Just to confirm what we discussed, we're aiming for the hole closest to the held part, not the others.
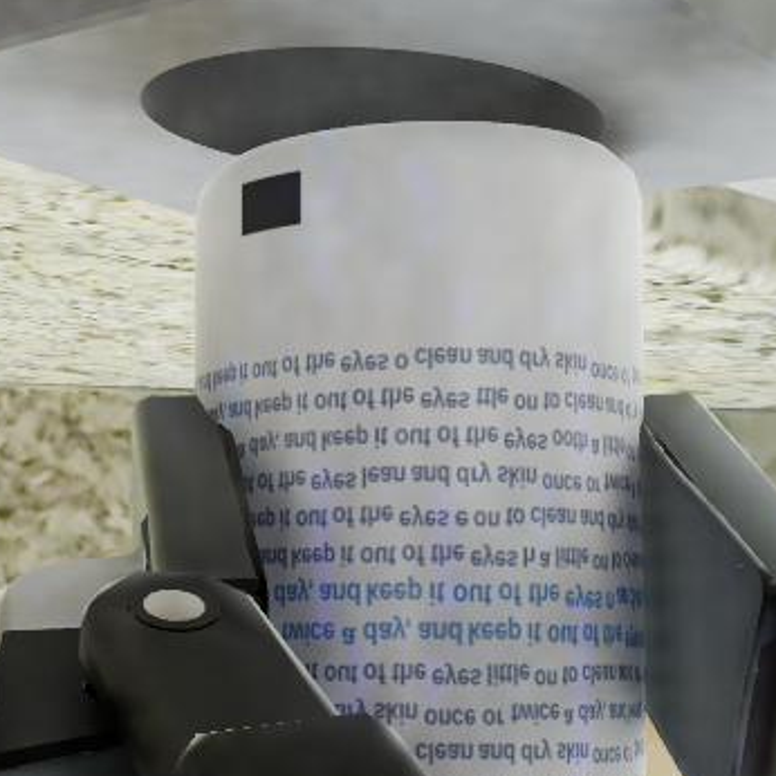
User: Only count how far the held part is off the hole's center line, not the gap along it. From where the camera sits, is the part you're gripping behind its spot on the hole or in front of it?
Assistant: Behind
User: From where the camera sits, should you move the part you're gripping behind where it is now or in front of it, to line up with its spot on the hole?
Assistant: In front
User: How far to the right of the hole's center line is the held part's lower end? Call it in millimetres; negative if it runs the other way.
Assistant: 4.2
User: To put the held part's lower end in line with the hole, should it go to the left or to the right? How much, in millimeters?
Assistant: 4.2 mm left
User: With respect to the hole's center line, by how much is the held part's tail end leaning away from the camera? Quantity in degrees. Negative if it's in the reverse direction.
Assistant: 0
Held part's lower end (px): (414, 169)
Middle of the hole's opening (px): (368, 118)
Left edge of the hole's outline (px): (140, 105)
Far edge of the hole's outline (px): (365, 174)
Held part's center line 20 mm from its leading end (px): (414, 401)
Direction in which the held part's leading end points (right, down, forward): [0.01, -1.00, 0.04]
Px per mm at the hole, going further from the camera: 3.3
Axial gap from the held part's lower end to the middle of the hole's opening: 2.7 mm
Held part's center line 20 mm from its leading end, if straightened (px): (393, 400)
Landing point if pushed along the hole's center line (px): (417, 137)
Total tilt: 5°
